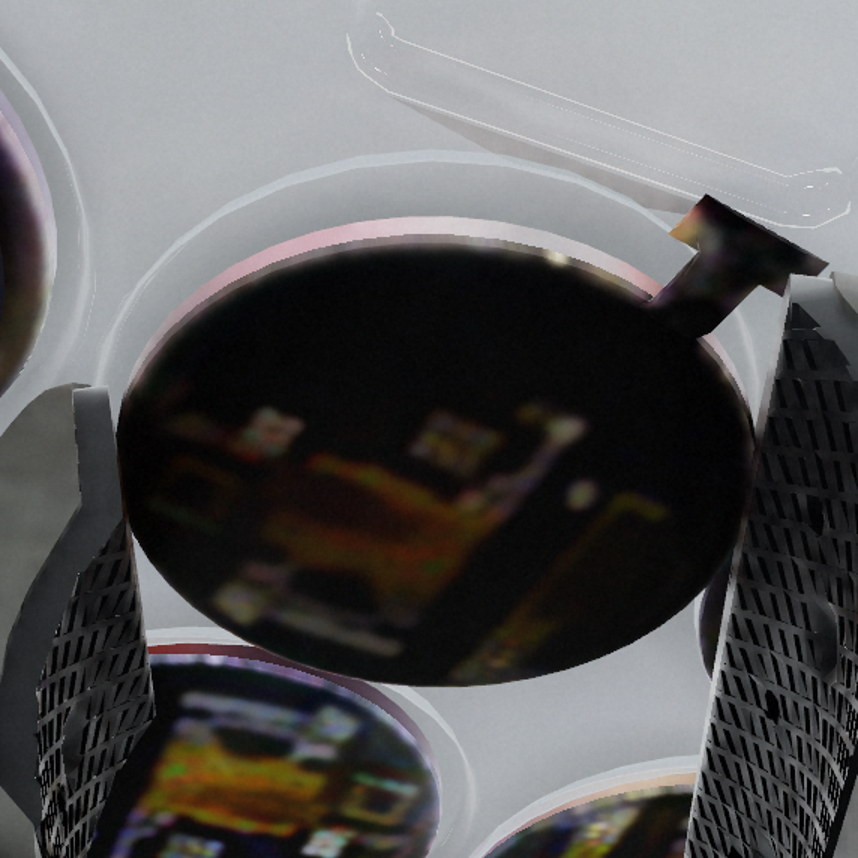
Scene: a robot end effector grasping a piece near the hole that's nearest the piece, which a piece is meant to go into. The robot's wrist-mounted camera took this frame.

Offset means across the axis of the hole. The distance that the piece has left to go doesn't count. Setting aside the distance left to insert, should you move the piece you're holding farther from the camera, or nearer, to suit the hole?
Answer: Nearer

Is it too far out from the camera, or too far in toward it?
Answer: Too far out from the camera, 0.7 mm.

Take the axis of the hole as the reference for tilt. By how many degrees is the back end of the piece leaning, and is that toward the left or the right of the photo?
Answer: 3°, toward the left.

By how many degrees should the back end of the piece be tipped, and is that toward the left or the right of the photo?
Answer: 3°, toward the right.

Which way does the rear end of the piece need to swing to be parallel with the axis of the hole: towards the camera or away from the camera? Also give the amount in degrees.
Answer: towards, 1 deg

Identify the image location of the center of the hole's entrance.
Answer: [431, 433]

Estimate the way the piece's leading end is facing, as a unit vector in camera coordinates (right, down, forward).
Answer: [0.02, -0.72, 0.70]

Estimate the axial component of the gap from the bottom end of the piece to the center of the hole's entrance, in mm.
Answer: 2.5 mm

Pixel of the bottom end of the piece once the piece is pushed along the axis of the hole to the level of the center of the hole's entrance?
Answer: [434, 440]

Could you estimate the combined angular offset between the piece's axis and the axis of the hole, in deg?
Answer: 3 deg
